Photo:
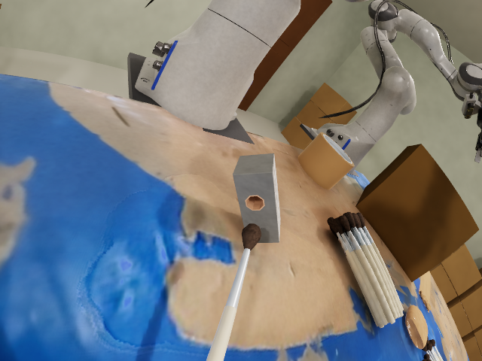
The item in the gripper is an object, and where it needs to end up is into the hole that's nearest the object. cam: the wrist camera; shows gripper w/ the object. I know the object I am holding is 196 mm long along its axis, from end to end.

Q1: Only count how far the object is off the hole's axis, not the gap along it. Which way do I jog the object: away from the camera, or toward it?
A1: away

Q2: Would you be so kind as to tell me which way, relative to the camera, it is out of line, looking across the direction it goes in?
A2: Toward the camera

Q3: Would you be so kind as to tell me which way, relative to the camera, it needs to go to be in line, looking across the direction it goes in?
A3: Away from the camera

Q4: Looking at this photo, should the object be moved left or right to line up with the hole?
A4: It should be moved left.

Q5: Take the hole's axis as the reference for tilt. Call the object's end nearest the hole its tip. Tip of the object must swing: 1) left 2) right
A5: 1

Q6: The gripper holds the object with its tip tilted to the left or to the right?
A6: The tip is tilted to the right.

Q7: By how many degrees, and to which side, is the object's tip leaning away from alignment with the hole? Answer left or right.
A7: 3.4 degrees, right

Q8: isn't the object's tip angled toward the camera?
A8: yes

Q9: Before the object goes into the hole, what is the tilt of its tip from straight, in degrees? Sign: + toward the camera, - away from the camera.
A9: +4.1°
